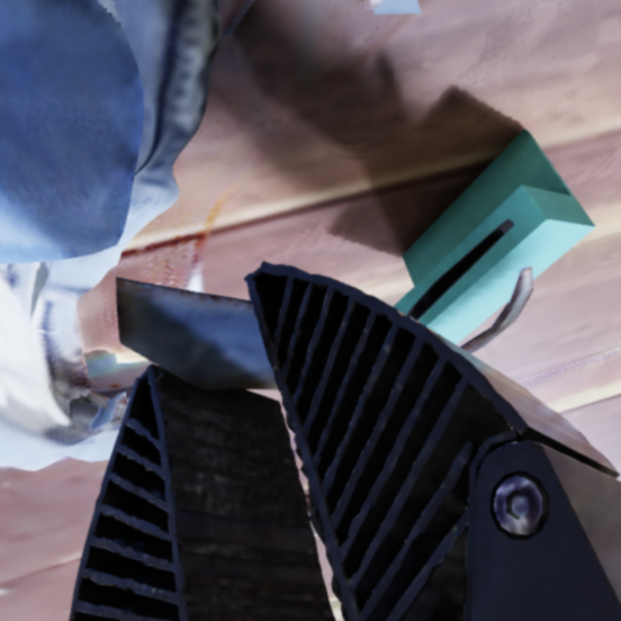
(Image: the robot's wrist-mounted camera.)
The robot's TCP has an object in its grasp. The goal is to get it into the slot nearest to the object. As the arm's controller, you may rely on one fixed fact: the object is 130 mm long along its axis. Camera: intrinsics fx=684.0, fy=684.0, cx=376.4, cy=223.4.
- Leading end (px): (491, 338)
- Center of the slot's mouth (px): (451, 276)
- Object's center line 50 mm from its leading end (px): (410, 332)
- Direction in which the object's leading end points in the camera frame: [0.49, 0.17, 0.86]
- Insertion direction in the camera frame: [0.65, 0.07, 0.76]
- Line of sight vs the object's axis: 20 degrees
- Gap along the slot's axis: 1.3 mm
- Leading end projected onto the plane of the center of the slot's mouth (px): (493, 338)
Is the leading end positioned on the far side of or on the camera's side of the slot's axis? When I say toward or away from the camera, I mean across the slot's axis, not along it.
Camera's side
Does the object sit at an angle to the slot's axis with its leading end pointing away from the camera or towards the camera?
Away
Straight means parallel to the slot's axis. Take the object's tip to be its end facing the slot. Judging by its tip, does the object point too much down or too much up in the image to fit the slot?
down
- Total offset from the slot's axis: 22.2 mm
